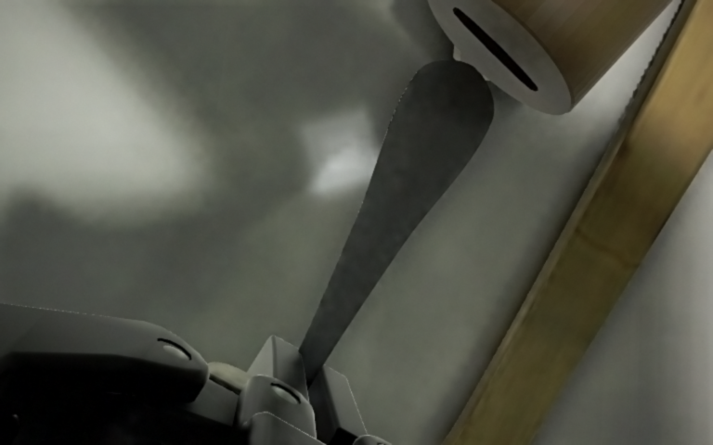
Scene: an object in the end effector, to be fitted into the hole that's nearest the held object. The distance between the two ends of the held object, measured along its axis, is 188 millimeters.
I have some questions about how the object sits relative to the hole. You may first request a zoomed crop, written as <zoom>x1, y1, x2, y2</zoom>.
<zoom>170, 0, 580, 410</zoom>
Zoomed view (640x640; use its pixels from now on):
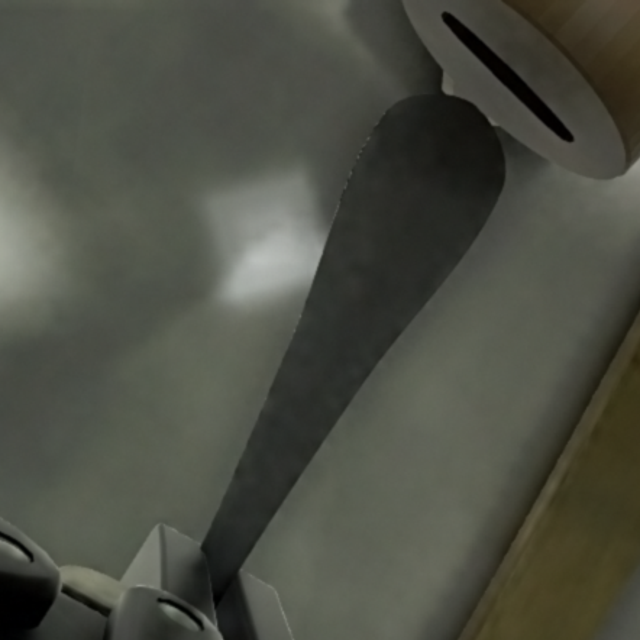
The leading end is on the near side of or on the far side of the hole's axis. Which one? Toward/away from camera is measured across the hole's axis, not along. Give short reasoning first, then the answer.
Leading end at (469, 104), hole at (508, 77)
Gap along the axis ≈ 5.1 mm
Pushed straight in, it lands at (491, 80)
Its miss has a component of 13.7 px to the far side
Scale that way ≈ 2.09 px/mm
Offset = 13.7 / 2.09 = 6.6 mm
Final answer: far side
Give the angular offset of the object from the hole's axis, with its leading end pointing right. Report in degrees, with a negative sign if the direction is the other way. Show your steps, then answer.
Leading end at (469, 104)
50 mm back along its center line: (317, 379)
If it were straight, that would be at (251, 341)
The difference has a component of 72.2 px right
At about 6.68 px/mm, that's 72.2 / 6.68 = 10.8 mm
Its tail end leans asin(10.8 / 50) = 12° that way, so its leading end points left
Final answer: -12
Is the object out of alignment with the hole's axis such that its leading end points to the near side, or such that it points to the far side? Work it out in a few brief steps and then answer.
If it were straight, the object would be seen about 74° from end-on
It's seen about 61° from end-on
Its tail end leans 74 - 61 = 13° to the near side, so its leading end points to the far side
Final answer: far side
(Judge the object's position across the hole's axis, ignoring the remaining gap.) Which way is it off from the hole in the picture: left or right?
Left
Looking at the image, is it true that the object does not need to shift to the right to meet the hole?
No
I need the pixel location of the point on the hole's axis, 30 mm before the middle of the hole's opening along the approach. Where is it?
(372, 225)
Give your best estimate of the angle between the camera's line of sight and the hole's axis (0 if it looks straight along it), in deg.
72 degrees
